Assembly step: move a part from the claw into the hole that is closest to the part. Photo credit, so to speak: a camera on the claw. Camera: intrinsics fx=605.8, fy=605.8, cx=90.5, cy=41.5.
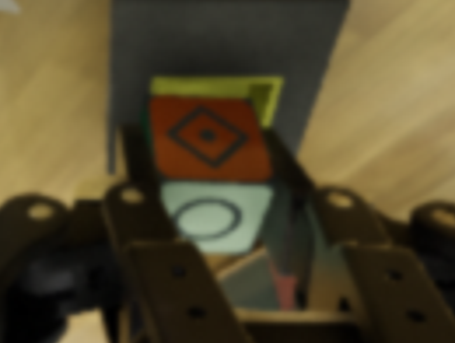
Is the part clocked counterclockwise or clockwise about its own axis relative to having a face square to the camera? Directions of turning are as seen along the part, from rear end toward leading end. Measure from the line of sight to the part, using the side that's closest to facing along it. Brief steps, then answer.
Across its leading end, its midline runs from (137,130) to (239,134)
Square to the camera, that would run from (138,141) to (240,123)
So it's rolled about 18° clockwise
Answer: Clockwise
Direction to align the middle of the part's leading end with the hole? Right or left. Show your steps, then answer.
Leading end at (188,132), hole at (209,121)
Gap along the axis ≈ 8.0 mm
Pushed straight in, it lands at (185,111)
Its miss has a component of 21.8 px left
Scale that way ≈ 3.41 px/mm
Offset = 21.8 / 3.41 = 6.4 mm
Answer: Right
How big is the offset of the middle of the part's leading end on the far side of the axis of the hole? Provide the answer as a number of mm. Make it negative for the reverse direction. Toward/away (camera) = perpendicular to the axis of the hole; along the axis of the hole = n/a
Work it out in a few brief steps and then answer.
Leading end at (188,132), hole at (209,121)
Gap along the axis ≈ 8.0 mm
Pushed straight in, it lands at (185,111)
Its miss has a component of 13.6 px toward the camera
Scale that way ≈ 2.3 px/mm
Offset = 13.6 / 2.3 = 5.9 mm
Answer: -5.9
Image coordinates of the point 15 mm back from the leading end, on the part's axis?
(197,174)
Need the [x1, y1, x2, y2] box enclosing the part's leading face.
[131, 92, 251, 167]
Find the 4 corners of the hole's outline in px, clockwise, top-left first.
(160,82), (273,83), (253,156), (152,156)
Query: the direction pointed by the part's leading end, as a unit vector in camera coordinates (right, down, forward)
[-0.02, -0.62, 0.78]
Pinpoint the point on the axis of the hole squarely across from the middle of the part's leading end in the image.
(213,142)
